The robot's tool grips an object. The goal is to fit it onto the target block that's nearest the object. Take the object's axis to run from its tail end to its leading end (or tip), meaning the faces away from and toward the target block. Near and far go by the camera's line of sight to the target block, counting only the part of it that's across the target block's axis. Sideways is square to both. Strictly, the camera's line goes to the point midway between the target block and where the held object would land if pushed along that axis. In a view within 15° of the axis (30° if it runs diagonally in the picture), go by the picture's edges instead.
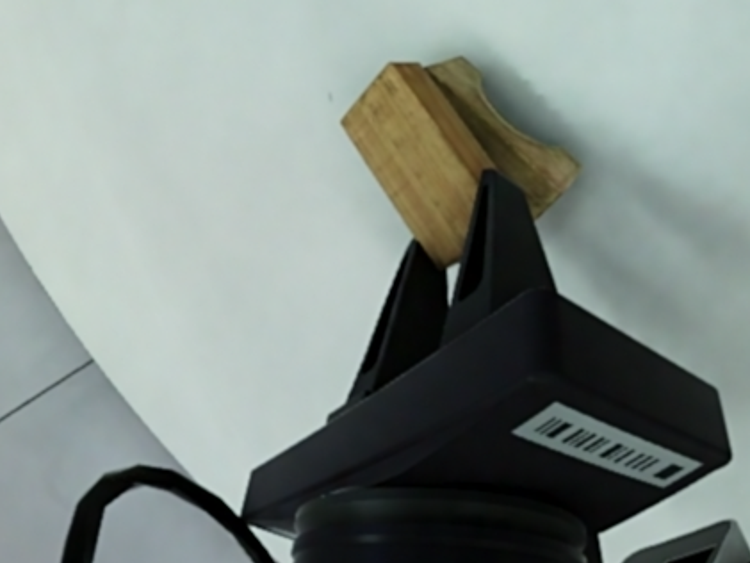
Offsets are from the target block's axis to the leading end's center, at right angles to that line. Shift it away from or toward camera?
Toward

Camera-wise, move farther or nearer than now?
Nearer

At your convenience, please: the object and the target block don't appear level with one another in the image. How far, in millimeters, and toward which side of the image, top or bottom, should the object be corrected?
Toward the bottom, 4 mm

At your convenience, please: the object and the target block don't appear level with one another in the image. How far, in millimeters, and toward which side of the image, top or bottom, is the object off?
Toward the top, 4 mm

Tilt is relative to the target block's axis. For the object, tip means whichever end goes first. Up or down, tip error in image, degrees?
Down 11°

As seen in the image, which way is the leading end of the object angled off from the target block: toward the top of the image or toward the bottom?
bottom

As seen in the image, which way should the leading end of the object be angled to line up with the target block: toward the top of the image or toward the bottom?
top

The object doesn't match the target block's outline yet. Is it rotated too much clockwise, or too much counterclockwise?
It's rotated too much clockwise.
